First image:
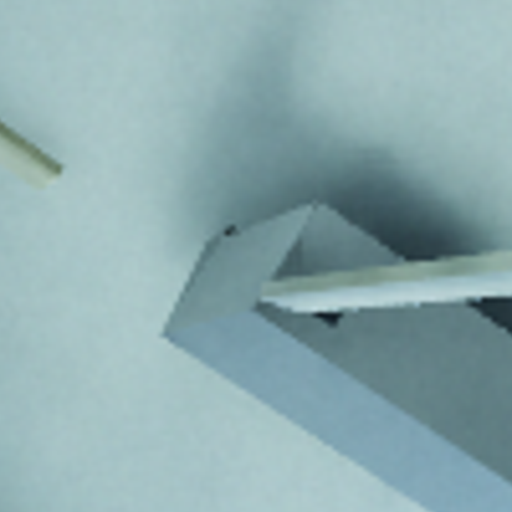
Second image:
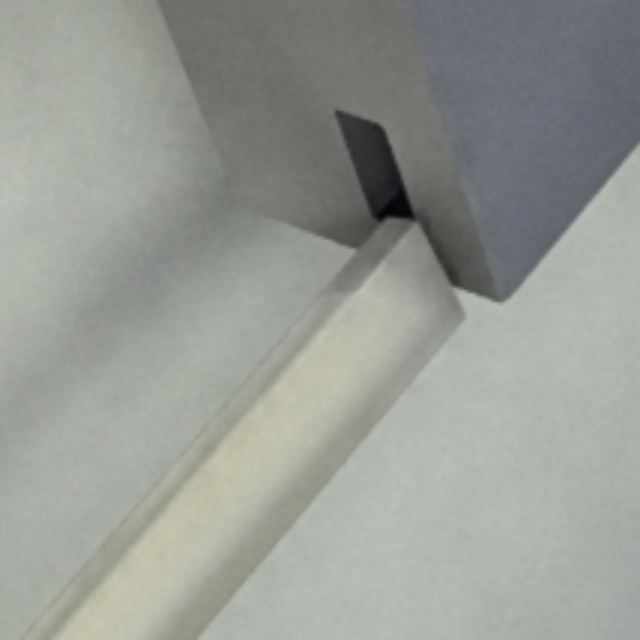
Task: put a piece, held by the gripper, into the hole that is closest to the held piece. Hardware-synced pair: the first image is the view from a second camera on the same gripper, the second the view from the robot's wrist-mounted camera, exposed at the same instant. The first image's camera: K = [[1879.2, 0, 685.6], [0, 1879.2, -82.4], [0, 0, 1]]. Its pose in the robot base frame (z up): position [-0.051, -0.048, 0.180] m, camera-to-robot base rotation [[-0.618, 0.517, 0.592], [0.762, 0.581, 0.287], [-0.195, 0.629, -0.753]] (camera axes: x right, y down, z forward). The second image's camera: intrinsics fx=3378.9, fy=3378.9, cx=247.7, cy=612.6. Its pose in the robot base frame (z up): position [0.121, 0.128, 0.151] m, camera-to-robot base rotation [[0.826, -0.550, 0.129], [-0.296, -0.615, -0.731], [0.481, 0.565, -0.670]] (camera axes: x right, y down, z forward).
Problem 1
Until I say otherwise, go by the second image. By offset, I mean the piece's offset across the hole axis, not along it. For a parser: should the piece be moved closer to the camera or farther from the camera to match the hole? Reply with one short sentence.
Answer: It should be moved closer to the camera.
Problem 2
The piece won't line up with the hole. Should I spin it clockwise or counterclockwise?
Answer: Spin it 14° clockwise.
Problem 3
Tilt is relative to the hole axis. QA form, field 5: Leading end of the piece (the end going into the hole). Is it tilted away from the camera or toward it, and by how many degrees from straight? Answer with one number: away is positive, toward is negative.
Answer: 4°
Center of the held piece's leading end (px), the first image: (282, 297)
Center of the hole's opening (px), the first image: (317, 302)
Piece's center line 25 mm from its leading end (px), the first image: (354, 291)
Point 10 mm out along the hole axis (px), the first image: (343, 295)
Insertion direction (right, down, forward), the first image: [-0.51, 0.26, 0.82]
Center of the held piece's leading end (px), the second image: (426, 267)
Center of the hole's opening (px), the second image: (377, 173)
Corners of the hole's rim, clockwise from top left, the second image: (333, 108), (383, 125), (421, 236), (372, 218)
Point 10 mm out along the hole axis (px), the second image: (256, 312)
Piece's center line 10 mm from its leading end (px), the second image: (310, 400)
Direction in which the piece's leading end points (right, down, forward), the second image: [0.59, -0.69, 0.42]
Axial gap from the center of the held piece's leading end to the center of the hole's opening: 1.0 mm
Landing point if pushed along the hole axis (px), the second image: (438, 253)
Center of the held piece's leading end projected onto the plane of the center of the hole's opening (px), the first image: (279, 298)
